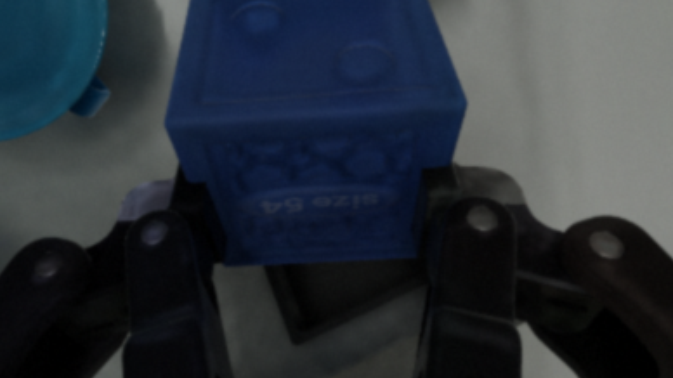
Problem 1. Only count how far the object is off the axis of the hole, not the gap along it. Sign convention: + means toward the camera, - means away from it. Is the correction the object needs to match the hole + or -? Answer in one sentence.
The correction is +.
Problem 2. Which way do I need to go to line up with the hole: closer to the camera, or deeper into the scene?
Closer to the camera.
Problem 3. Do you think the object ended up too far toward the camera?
No
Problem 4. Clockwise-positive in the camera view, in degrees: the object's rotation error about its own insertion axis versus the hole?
19°
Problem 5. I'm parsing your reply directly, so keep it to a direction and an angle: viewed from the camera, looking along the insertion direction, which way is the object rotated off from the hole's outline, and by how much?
clockwise 19°
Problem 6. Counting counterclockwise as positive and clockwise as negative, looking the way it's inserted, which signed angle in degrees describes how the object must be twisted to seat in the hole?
19°
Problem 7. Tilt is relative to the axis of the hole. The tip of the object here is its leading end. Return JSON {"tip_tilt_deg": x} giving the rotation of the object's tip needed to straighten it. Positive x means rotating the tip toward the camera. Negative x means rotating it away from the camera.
{"tip_tilt_deg": 4}
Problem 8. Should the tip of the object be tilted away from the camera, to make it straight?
No
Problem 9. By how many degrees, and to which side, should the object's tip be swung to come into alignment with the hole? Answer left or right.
13 degrees, right
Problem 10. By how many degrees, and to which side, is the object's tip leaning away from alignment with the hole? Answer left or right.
13 degrees, left
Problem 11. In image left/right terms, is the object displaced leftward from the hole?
Yes
